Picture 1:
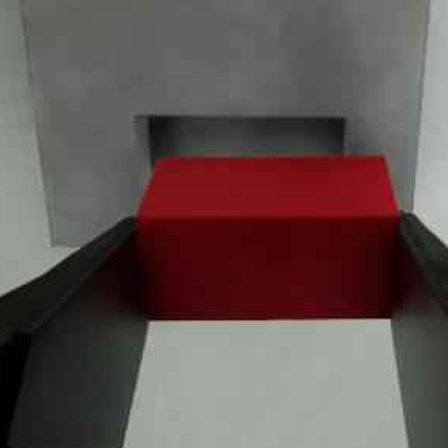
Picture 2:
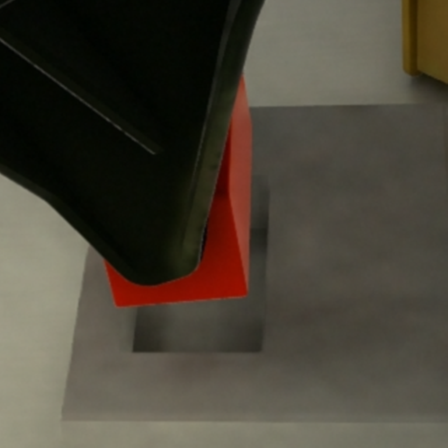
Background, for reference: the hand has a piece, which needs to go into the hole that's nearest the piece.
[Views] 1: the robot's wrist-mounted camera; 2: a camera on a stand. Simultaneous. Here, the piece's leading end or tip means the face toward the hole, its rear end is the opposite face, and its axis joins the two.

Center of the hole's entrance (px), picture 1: (242, 168)
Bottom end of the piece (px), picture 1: (273, 203)
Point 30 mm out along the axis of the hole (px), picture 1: (232, 223)
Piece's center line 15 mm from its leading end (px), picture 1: (270, 241)
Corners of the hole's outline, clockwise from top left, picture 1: (133, 114), (349, 117), (345, 219), (141, 216)
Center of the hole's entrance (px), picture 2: (198, 259)
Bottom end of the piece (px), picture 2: (187, 214)
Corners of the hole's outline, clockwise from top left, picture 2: (141, 176), (270, 175), (261, 352), (118, 352)
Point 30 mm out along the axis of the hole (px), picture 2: (187, 145)
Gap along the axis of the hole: 19.4 mm
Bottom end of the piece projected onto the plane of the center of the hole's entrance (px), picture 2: (193, 287)
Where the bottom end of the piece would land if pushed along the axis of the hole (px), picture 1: (275, 170)
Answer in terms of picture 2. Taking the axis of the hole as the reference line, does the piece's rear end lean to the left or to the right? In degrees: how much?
5.0° left
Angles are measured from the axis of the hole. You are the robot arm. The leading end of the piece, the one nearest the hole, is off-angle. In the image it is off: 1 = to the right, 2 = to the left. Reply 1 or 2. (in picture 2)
1
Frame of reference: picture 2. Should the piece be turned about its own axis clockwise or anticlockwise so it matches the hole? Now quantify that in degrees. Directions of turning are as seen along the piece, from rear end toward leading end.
1.4° clockwise
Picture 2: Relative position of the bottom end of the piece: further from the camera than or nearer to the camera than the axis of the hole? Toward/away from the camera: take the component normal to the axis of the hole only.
Nearer
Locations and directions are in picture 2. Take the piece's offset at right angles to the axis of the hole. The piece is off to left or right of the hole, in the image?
Left
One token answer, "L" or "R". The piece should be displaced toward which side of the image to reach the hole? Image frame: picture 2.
R
